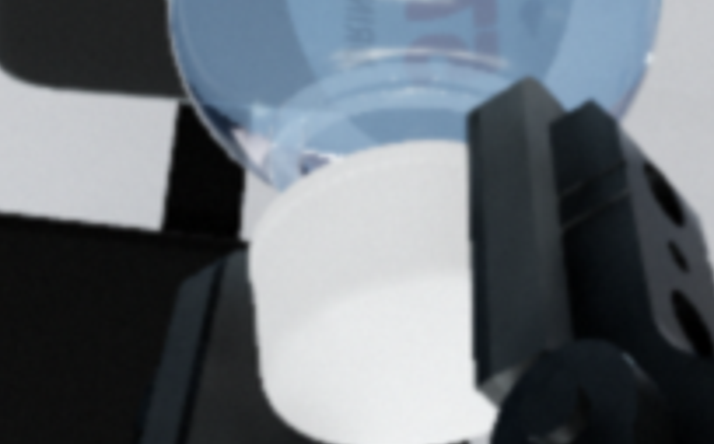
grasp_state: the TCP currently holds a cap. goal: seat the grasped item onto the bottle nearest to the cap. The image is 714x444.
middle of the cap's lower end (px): [405, 242]
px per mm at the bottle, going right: 9.2
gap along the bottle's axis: 9 mm
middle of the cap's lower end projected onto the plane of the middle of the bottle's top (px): [405, 163]
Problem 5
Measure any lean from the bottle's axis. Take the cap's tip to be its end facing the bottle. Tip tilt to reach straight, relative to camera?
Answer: 10° toward the camera.
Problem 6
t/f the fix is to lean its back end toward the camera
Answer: false
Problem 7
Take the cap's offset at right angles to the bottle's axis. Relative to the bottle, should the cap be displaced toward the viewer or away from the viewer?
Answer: Away from the viewer
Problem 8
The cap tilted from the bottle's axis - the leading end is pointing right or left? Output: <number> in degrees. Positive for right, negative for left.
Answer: -8
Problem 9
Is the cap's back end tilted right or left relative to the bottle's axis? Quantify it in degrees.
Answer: 8° right
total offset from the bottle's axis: 2 mm
